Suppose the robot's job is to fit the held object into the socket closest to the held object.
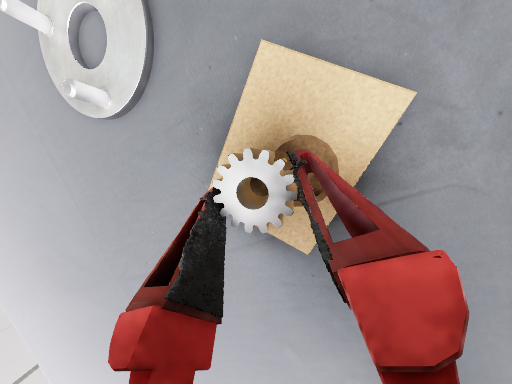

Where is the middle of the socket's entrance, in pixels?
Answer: (298, 172)
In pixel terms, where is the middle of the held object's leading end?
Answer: (261, 184)
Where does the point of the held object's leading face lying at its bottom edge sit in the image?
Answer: (261, 215)
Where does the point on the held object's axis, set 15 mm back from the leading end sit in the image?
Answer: (256, 189)
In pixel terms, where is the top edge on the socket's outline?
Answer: (301, 134)
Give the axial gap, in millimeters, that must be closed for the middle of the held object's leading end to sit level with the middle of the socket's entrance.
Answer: Unclear from nearly end-on: probably 6 to 17 mm. A side view would help.
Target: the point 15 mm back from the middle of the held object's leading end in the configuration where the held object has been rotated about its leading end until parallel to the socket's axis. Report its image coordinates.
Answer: (255, 188)
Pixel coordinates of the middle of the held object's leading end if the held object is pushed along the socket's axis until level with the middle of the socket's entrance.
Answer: (264, 182)
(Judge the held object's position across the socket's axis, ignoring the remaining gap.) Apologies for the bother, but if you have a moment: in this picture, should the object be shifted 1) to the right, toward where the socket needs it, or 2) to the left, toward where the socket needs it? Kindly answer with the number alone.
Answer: 1
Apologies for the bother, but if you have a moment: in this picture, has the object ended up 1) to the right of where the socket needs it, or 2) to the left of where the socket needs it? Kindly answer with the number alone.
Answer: 2
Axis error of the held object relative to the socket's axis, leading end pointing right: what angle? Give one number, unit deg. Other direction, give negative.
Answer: -2
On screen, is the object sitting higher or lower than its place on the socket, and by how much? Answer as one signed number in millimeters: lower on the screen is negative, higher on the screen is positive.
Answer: -7.4 mm
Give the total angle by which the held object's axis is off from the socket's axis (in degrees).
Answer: 3
